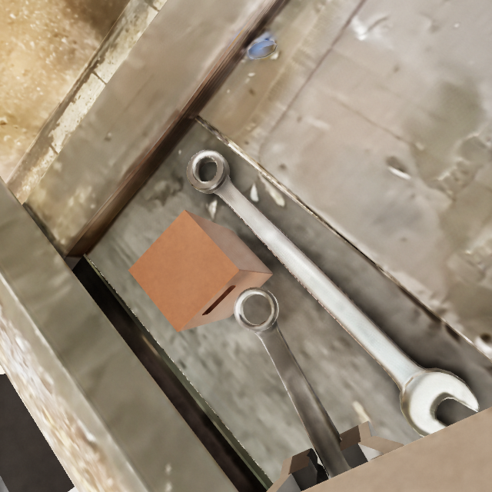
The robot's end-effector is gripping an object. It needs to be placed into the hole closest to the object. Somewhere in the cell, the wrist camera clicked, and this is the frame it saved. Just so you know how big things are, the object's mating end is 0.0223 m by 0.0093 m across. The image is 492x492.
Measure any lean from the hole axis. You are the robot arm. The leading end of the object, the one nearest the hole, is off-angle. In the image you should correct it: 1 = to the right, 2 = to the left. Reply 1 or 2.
2
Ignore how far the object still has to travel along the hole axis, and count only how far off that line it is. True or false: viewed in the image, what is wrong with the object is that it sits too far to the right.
True
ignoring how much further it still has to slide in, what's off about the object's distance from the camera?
it's too close
